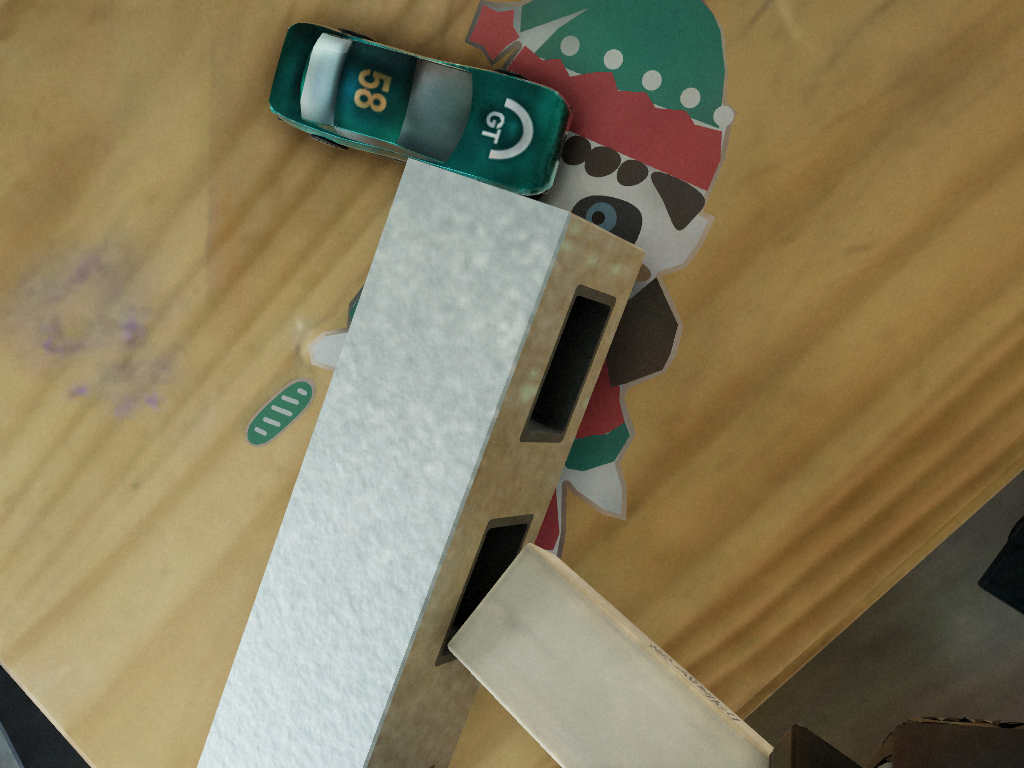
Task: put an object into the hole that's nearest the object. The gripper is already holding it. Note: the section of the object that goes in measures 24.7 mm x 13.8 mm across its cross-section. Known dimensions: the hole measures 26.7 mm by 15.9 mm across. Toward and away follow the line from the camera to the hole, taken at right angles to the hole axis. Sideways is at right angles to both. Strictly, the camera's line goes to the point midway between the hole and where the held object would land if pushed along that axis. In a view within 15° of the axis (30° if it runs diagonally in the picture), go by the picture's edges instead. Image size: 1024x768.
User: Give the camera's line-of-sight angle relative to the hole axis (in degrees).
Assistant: 66.1°
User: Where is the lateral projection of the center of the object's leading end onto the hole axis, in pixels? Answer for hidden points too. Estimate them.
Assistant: (506, 600)
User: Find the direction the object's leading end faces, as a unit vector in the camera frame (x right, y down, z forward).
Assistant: [-0.67, -0.52, 0.52]
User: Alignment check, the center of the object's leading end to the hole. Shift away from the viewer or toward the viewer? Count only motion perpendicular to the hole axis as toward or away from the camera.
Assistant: away
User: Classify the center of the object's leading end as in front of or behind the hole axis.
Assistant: in front
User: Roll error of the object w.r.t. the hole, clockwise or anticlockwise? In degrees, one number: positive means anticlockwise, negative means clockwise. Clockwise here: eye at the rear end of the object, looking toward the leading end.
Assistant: -16.1
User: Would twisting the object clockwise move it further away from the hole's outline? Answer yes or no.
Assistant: Yes
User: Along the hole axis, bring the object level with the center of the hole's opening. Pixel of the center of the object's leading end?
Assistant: (480, 586)
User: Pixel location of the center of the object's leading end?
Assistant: (501, 598)
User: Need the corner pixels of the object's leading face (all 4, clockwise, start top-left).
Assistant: (527, 540), (554, 553), (476, 653), (444, 646)
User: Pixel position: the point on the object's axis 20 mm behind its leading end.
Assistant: (576, 670)
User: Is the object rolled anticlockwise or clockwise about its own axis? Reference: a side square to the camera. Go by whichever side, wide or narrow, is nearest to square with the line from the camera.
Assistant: anticlockwise
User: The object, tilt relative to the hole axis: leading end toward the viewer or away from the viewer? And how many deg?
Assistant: away, 1.4°
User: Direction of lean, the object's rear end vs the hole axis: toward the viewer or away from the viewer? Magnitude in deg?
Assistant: toward, 1.4°
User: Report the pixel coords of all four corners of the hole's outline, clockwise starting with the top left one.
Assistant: (488, 528), (528, 522), (483, 642), (440, 657)
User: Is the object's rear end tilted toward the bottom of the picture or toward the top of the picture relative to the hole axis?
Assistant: down
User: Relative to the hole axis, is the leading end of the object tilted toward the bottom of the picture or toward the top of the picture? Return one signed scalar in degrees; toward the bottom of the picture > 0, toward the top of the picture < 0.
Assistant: -12.0
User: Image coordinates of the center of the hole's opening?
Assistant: (485, 588)
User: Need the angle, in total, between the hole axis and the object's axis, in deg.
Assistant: 12.1°
